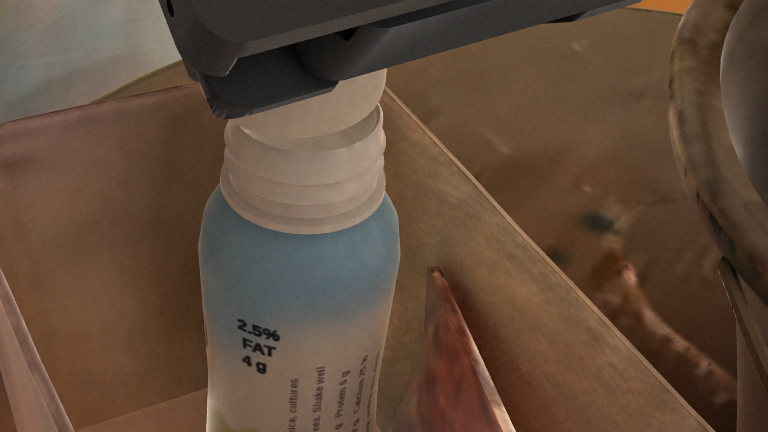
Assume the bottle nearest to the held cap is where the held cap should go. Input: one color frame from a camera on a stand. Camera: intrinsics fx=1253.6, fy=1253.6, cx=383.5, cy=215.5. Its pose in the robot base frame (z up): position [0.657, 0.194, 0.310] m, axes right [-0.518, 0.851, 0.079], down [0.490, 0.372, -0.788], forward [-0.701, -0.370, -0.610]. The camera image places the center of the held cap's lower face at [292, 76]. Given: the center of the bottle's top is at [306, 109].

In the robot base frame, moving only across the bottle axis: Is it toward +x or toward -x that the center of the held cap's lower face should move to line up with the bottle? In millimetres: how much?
-x, 3 mm

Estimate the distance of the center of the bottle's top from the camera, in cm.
28.3 cm

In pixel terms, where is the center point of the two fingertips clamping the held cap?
[277, 26]

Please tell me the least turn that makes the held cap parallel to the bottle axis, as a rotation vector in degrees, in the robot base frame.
[4, -6, 0]

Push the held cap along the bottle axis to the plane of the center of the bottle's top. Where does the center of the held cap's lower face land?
[290, 111]

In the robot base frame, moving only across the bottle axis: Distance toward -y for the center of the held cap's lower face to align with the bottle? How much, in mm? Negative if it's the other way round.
-3

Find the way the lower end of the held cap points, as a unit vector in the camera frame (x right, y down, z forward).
[-0.08, 0.71, 0.70]

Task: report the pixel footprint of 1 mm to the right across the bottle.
4.5

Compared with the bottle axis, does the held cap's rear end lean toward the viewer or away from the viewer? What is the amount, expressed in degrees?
Toward, 7.1°

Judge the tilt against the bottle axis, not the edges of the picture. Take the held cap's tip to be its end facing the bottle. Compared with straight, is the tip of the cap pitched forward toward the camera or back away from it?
The tip is pitched back away from the camera.

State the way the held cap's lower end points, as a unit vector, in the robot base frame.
[-0.10, -0.07, -0.99]

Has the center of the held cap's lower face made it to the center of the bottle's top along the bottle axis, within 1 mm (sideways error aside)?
No

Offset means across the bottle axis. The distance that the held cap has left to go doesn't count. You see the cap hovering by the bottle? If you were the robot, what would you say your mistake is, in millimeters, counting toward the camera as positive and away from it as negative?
+1 mm

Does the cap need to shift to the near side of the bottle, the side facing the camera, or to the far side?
far
